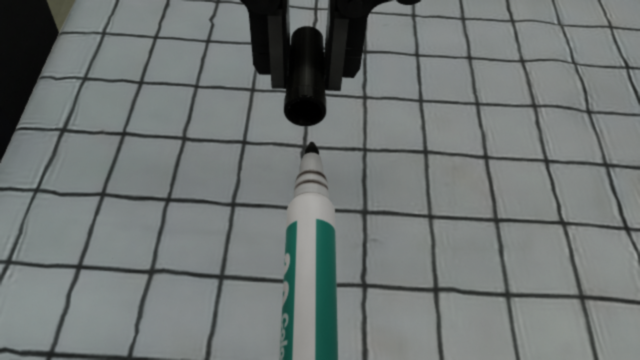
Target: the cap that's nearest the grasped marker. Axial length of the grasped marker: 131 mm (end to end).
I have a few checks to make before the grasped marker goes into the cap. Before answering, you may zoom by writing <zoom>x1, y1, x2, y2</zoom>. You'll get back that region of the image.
<zoom>230, 90, 370, 230</zoom>
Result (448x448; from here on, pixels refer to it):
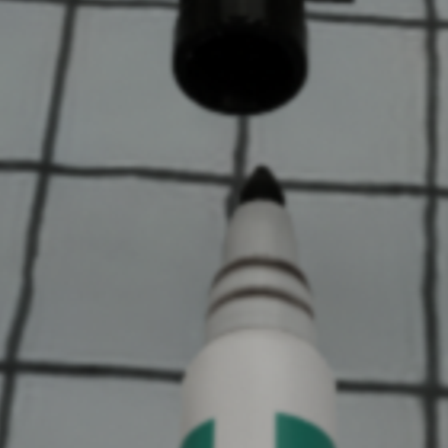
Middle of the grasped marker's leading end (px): (262, 168)
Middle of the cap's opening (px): (240, 71)
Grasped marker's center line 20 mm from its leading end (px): (260, 301)
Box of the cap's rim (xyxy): [186, 32, 294, 109]
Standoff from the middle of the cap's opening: 11.4 mm
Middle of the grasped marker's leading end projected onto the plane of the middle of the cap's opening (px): (263, 97)
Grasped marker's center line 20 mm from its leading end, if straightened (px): (259, 305)
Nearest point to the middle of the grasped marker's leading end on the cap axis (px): (237, 143)

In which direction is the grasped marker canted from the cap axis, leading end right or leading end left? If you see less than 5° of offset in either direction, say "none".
none

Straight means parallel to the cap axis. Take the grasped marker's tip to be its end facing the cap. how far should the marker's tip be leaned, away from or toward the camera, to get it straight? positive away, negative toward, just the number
-2°

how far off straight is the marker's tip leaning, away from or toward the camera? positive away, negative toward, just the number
+2°

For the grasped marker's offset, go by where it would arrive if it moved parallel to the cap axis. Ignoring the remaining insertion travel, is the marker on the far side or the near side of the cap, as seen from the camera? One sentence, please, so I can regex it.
It is on the far side.

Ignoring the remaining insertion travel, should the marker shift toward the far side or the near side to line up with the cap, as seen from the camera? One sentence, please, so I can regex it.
It should shift toward the near side.
